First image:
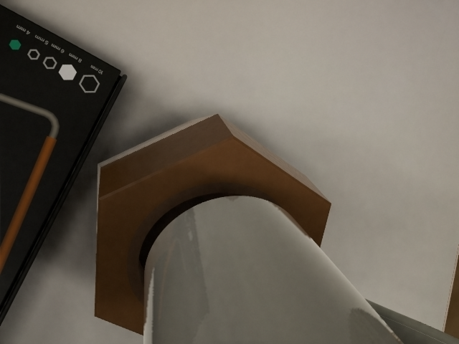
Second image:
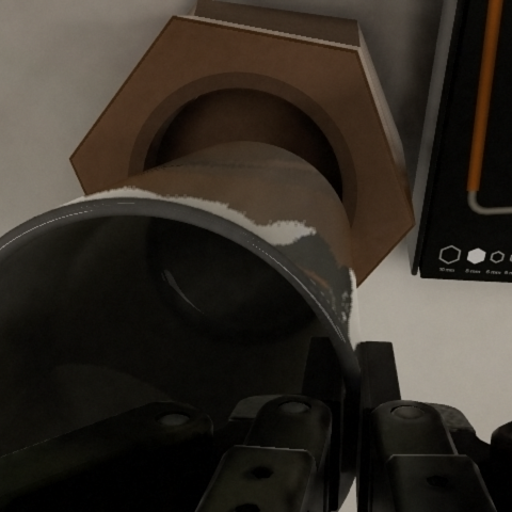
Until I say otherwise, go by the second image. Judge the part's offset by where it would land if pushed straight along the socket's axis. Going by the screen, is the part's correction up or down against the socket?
The correction is up on the screen.
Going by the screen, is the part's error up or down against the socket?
The error is down on the screen.
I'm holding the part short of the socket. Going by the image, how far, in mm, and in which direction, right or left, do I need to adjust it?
6.2 mm, left
